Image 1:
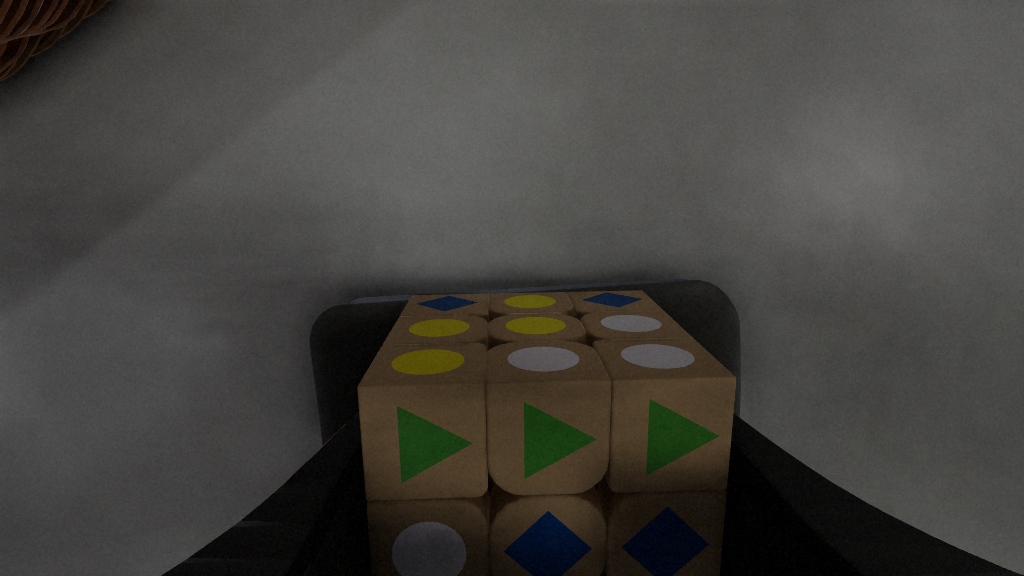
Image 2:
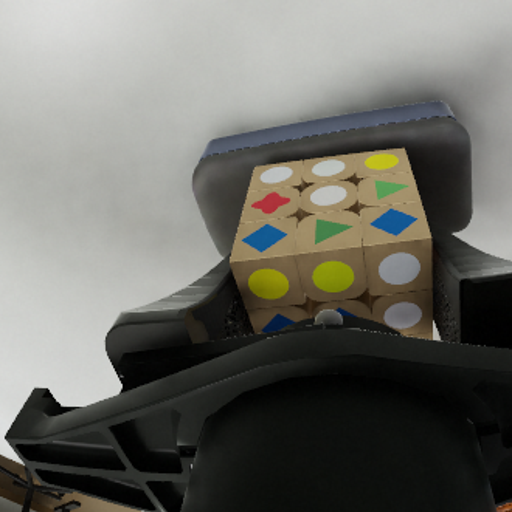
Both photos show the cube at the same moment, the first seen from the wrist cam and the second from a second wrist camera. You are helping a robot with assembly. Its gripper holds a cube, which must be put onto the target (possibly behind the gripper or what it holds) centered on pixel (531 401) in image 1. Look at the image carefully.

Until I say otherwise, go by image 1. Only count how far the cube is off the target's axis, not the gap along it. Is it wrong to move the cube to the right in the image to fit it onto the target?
No
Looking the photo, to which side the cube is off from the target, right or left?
Left
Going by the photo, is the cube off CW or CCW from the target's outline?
It's off 3° CW.
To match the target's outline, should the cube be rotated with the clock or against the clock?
against
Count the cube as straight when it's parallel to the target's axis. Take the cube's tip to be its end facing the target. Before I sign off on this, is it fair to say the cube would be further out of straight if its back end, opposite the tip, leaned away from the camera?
Yes
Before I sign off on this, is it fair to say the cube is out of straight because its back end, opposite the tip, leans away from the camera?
Yes
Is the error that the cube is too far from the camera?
No
